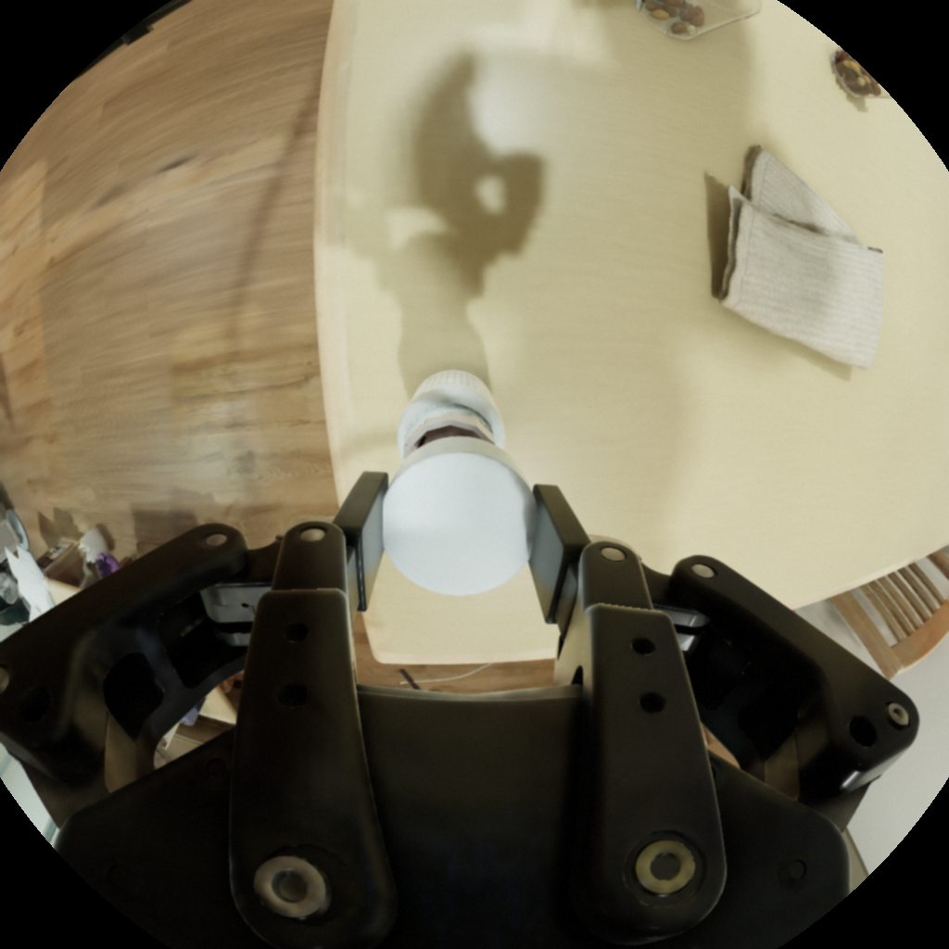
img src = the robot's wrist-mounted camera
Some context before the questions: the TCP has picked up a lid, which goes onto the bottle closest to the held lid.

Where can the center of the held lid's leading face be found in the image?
[459, 506]

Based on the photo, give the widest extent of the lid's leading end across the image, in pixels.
142 px

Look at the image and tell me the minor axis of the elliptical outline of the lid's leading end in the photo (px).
130 px

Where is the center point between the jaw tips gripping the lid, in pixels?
[459, 508]

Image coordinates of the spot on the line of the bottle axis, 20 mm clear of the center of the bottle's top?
[449, 490]

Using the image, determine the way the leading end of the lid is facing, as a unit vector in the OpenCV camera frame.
[-0.03, -0.32, 0.95]

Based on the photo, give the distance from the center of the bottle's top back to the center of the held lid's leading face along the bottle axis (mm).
30.7 mm

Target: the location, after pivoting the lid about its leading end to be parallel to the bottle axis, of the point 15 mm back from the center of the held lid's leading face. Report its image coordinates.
[459, 531]

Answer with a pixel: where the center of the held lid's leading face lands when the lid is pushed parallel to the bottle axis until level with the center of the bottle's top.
[459, 468]

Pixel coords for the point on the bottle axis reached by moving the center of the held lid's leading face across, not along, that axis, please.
[449, 505]

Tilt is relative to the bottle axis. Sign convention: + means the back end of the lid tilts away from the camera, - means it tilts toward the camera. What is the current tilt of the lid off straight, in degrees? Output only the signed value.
-4.3

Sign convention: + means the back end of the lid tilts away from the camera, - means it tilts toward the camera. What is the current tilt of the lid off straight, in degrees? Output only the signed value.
-4.3

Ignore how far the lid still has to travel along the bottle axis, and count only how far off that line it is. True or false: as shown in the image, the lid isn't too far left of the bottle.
True
